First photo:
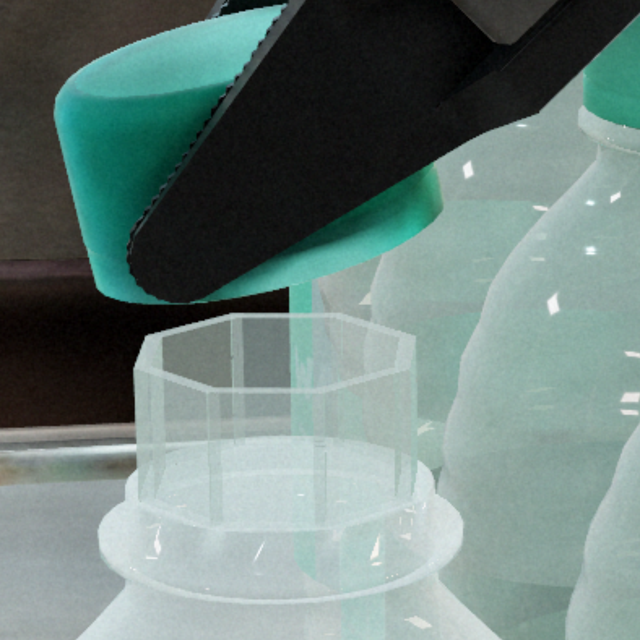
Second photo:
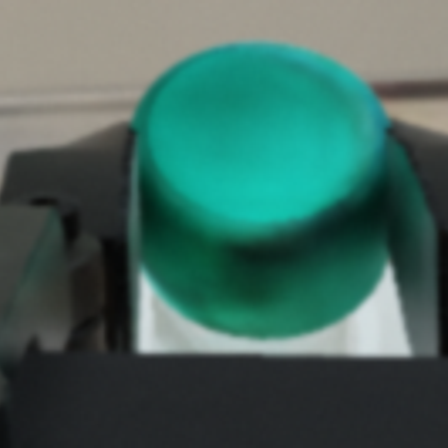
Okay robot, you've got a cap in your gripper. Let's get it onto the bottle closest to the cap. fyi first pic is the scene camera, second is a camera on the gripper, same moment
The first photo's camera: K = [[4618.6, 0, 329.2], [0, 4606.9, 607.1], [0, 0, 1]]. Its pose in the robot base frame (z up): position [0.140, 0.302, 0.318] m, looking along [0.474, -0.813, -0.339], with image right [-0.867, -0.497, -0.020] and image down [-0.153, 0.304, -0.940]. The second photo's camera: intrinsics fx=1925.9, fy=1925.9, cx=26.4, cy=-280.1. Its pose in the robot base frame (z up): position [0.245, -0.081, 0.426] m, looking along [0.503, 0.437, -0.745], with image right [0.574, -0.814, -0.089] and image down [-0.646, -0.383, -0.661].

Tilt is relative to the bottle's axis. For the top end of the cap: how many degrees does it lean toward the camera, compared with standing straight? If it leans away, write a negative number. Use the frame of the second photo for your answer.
-12.0°

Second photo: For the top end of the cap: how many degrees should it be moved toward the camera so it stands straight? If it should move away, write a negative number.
+12.0°

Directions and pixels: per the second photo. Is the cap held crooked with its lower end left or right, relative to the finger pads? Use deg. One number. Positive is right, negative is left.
-0.1

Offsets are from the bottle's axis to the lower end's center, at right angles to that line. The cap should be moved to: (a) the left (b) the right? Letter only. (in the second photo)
a

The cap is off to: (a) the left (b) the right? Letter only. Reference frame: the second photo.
b

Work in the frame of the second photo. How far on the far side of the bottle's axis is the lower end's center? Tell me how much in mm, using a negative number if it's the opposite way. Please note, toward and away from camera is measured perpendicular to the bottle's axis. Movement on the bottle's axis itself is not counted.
0.3

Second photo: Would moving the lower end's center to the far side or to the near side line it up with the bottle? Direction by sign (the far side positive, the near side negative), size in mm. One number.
-0.3

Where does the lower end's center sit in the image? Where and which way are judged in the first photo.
(270, 245)

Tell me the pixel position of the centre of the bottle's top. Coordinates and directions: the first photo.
(276, 351)

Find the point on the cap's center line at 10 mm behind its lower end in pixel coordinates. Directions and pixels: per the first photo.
(243, 134)

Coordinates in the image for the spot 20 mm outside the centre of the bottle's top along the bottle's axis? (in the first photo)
(271, 126)

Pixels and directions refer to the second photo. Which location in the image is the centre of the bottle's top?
(252, 268)

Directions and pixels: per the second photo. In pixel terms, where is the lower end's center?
(260, 231)

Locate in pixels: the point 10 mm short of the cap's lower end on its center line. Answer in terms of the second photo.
(260, 175)

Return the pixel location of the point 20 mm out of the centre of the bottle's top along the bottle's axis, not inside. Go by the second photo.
(252, 189)

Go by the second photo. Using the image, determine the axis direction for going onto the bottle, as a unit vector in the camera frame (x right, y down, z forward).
[0.09, 0.66, 0.75]

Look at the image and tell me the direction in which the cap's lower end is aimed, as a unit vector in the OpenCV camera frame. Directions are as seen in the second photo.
[0.07, 0.80, 0.59]

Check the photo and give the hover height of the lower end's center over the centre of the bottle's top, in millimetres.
9.3 mm

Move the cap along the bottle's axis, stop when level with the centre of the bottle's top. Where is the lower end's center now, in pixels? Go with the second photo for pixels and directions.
(259, 266)

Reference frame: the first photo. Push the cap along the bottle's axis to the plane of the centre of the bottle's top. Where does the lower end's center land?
(273, 348)
